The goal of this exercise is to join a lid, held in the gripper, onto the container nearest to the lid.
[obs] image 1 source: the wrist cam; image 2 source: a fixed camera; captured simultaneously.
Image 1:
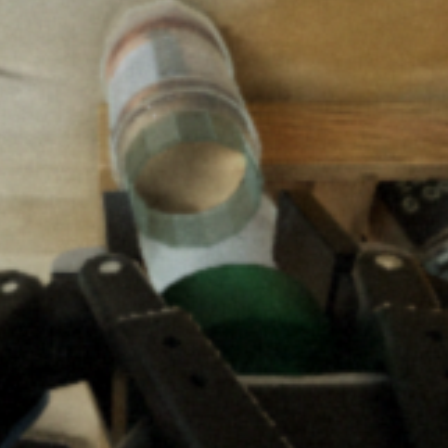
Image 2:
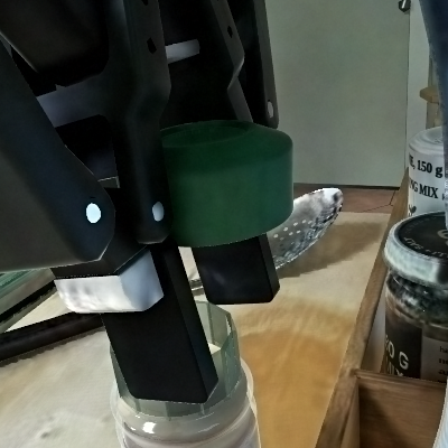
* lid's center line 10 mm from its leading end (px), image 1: (238, 368)
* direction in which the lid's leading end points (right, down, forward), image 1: [0.01, -0.55, 0.84]
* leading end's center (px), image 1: (228, 331)

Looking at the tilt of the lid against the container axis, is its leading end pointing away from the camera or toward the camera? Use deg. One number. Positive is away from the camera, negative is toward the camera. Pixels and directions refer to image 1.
-0.9
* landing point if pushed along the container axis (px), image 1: (205, 238)
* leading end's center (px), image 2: (208, 212)
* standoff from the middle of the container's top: 33.5 mm
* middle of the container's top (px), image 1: (194, 195)
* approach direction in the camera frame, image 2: [0.15, 0.92, 0.37]
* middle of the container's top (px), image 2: (171, 332)

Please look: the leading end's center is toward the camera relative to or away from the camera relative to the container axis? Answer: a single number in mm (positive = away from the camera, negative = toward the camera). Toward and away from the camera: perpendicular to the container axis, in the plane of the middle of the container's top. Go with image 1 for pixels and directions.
14.0
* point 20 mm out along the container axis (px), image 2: (160, 265)
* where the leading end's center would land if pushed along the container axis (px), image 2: (223, 330)
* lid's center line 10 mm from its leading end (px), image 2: (203, 172)

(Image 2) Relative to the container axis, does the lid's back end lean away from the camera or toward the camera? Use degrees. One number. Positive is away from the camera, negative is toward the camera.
0.2

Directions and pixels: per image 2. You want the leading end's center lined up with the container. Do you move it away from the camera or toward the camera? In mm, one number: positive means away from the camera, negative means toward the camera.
2.9
